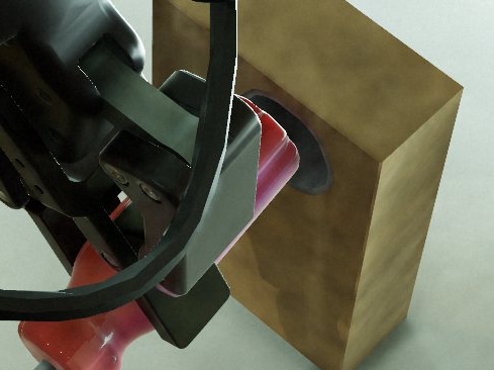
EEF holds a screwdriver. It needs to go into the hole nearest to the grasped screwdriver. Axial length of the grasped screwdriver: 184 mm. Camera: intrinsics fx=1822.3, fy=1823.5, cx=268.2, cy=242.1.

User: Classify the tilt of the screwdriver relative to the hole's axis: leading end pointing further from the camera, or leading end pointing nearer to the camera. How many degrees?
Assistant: 8° nearer
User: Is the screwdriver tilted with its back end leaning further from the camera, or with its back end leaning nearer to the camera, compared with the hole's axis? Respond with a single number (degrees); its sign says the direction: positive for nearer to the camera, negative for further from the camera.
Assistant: -8
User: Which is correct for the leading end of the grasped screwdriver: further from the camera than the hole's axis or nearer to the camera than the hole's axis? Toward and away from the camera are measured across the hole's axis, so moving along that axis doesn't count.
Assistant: Nearer
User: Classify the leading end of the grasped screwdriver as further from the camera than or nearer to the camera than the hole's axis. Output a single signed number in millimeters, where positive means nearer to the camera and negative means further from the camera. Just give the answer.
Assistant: 12.2
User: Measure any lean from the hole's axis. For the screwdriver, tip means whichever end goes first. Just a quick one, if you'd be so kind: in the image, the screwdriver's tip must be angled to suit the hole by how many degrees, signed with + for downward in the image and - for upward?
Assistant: +7°
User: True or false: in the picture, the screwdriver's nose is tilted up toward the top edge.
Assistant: True
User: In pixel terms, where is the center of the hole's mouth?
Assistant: (284, 143)
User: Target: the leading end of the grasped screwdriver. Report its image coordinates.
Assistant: (263, 125)
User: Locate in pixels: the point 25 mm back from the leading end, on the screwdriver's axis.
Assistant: (204, 192)
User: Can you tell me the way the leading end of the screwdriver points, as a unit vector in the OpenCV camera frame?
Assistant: [0.63, -0.73, 0.28]
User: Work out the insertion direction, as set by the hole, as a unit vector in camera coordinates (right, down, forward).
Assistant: [0.67, -0.61, 0.42]
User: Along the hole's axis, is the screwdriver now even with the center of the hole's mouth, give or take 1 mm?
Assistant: No
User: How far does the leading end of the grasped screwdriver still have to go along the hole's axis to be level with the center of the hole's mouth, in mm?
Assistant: 7.6 mm
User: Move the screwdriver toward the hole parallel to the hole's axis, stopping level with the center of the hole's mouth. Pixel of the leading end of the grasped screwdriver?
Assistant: (281, 109)
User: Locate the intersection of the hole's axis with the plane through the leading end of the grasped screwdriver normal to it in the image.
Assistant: (265, 159)
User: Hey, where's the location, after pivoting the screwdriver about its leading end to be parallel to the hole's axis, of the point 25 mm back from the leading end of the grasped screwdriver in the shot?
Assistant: (199, 180)
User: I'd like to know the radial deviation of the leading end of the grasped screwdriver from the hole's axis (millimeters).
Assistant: 14.3
